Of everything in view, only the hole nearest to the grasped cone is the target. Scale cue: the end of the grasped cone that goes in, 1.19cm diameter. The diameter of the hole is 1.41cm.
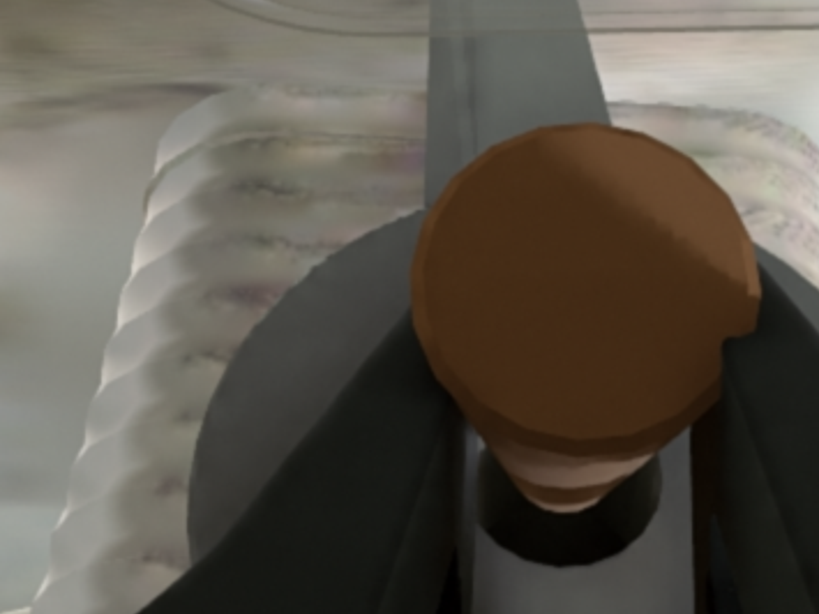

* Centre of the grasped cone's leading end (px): (563, 460)
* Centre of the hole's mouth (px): (562, 473)
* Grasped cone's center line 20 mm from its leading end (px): (572, 386)
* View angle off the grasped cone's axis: 12.8°
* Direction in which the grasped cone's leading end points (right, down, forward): [-0.01, 0.41, 0.91]
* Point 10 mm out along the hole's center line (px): (569, 399)
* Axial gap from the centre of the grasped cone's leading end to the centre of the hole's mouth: 0.7 mm
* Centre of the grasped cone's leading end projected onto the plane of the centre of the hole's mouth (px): (562, 465)
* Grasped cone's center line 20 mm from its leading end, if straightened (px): (577, 299)
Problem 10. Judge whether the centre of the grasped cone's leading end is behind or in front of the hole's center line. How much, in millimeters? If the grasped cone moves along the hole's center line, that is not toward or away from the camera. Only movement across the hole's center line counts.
Behind, 0.6 mm
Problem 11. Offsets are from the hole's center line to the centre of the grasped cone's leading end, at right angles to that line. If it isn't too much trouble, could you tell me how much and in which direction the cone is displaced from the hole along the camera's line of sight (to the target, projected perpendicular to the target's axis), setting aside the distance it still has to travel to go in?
0.6 mm away from the camera
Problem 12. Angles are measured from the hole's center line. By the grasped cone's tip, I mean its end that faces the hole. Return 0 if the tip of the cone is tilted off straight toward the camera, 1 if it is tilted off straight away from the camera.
1
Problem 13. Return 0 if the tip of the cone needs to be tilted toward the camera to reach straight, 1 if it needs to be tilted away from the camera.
0
